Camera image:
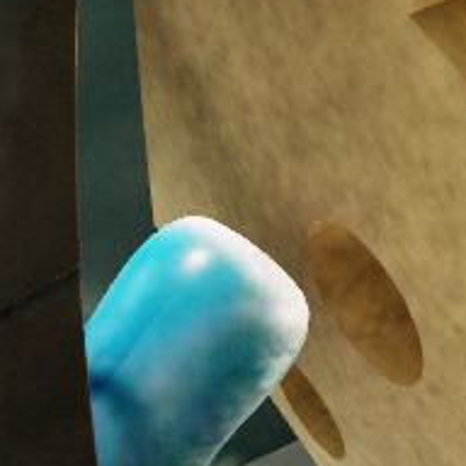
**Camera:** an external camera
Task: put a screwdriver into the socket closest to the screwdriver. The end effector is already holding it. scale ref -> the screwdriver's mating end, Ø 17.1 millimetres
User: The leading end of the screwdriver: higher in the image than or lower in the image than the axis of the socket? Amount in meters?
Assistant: 0.0088 m higher
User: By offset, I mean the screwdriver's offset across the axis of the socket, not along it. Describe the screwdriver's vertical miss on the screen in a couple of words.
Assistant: Too far up
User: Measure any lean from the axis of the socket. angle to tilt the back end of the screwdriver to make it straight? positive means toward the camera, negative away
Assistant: +8°
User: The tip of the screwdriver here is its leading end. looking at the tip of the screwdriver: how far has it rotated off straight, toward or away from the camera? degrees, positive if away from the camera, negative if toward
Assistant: -8°
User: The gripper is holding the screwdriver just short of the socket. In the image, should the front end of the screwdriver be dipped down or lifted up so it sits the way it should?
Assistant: down
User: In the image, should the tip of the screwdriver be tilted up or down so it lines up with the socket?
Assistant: down
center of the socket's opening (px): (362, 305)
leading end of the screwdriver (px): (256, 256)
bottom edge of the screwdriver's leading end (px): (317, 305)
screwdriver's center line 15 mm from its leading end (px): (152, 387)
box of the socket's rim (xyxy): [306, 219, 423, 387]
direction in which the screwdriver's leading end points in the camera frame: [0.61, -0.79, 0.12]
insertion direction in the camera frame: [0.81, -0.51, 0.30]
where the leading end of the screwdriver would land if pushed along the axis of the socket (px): (314, 223)
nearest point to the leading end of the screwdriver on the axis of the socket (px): (305, 340)
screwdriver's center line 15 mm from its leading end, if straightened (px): (111, 340)
